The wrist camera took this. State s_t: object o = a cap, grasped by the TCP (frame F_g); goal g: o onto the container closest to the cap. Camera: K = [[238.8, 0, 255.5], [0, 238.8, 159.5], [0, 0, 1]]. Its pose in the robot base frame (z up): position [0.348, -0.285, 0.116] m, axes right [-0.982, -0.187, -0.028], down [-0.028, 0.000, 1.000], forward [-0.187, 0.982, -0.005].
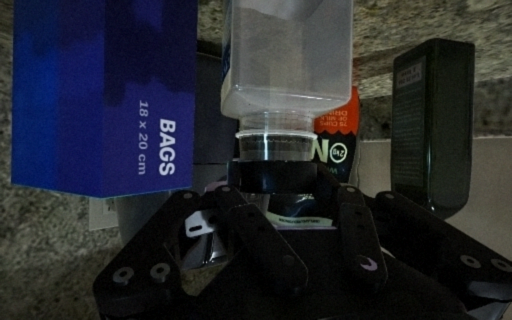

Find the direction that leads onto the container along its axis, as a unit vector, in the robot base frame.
[0.00, 0.00, -1.00]
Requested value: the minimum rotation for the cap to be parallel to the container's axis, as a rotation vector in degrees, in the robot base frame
[-3, 0, 0]
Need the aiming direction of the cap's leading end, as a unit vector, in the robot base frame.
[0.00, 0.06, -1.00]
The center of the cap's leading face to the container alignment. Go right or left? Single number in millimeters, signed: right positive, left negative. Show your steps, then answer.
Leading end at (276, 163), container at (275, 160)
Gap along the axis ≈ 2.3 mm
Pushed straight on, it lands at (276, 160)
Its miss has a component of 1.0 px right
Scale that way ≈ 1.45 px/mm
Offset = 1.0 / 1.45 = 0.7 mm
Answer: -0.7
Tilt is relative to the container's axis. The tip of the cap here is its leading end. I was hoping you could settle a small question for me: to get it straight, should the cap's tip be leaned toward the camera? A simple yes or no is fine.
Yes
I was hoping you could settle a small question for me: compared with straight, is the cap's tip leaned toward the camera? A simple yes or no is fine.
No
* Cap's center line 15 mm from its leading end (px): (275, 185)
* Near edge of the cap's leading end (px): (276, 161)
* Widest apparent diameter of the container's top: 71 px
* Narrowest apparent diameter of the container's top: 1 px
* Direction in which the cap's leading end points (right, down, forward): [0.02, -1.00, 0.06]
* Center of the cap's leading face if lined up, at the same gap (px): (275, 163)
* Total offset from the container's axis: 0.9 mm
